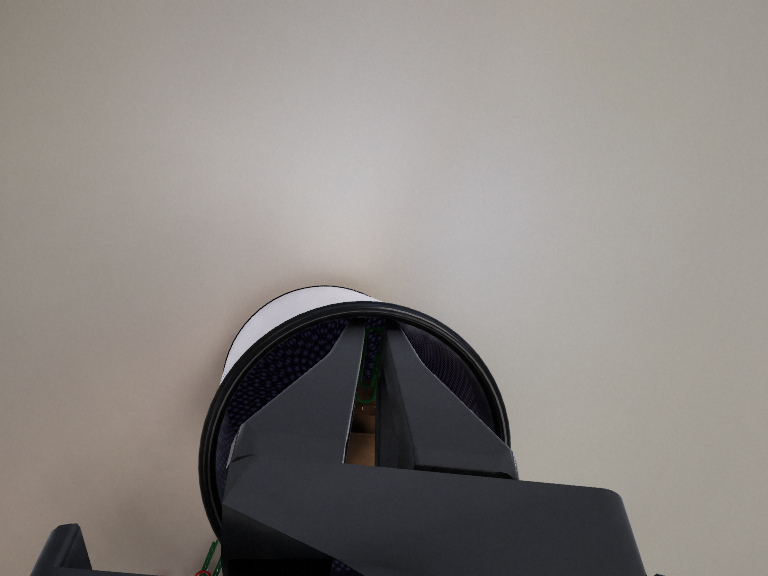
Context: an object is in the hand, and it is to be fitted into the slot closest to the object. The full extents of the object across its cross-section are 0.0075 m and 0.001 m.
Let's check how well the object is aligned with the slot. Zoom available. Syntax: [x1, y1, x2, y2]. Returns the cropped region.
[270, 290, 420, 440]
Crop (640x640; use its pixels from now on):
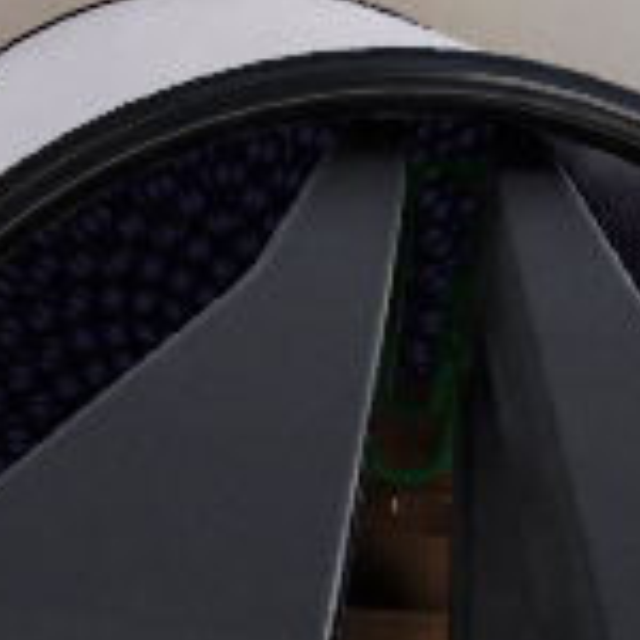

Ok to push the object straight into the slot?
No. Roll the object 7° counterclockwise, as seen from its back end. Move the object 5 mm right. Then slide it straight in.

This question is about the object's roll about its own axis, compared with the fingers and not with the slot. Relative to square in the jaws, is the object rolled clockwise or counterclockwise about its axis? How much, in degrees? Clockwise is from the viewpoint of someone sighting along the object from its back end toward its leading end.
clockwise, 6°
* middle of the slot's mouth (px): [469, 517]
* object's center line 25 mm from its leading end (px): [438, 184]
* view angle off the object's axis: 56°
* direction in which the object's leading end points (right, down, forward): [-0.12, 0.91, 0.40]
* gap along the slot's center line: 2 mm
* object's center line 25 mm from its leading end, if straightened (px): [430, 181]
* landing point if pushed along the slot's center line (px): [396, 510]
